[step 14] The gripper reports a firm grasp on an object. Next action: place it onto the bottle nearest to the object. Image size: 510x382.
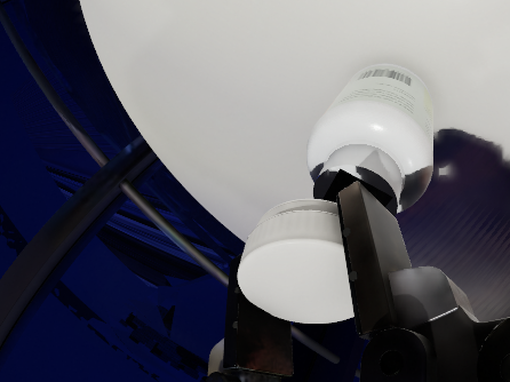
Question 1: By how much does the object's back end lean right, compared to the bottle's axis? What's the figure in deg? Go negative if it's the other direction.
14.9

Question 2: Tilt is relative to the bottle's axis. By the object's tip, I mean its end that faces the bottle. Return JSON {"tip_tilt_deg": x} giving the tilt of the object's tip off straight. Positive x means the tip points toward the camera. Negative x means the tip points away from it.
{"tip_tilt_deg": -8.2}

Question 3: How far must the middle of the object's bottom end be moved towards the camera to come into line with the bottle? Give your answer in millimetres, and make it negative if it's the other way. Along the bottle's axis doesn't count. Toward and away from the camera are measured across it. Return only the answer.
0.0

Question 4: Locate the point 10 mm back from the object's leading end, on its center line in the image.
(310, 271)

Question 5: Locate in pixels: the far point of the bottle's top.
(342, 228)

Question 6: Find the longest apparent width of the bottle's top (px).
87

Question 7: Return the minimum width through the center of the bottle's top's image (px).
63

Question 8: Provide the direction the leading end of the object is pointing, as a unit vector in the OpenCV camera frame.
[0.03, -0.61, 0.79]

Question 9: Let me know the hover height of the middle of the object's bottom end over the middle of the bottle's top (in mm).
25.2

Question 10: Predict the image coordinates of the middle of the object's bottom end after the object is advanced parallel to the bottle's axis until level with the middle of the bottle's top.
(335, 194)

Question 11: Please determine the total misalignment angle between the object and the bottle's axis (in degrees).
16.9

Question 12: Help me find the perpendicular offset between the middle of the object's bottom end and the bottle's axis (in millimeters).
7.3
